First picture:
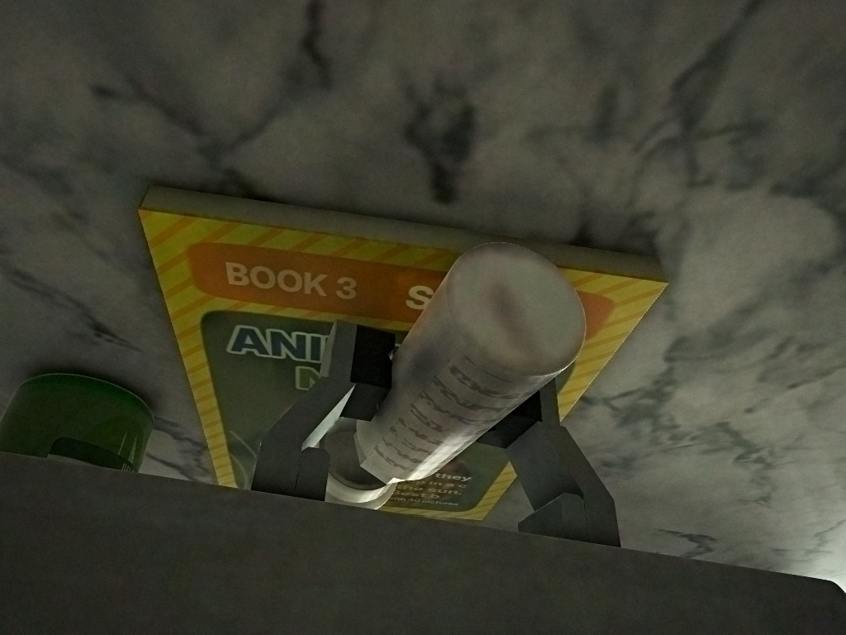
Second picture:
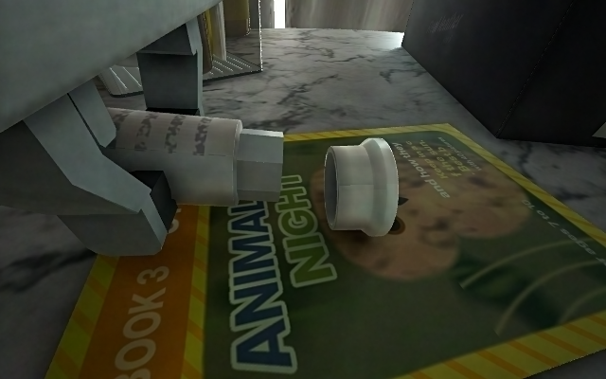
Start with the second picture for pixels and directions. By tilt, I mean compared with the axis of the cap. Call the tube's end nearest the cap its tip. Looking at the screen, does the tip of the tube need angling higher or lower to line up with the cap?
Higher
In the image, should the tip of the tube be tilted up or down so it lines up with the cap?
up
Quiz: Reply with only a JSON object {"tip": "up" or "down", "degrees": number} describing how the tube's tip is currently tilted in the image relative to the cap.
{"tip": "down", "degrees": 5}
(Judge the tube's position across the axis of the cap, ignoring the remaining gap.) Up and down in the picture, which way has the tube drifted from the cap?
Up
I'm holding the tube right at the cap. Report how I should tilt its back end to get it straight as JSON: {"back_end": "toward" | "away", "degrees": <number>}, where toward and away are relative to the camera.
{"back_end": "away", "degrees": 5}
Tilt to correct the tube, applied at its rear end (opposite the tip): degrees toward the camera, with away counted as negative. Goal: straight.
-5°
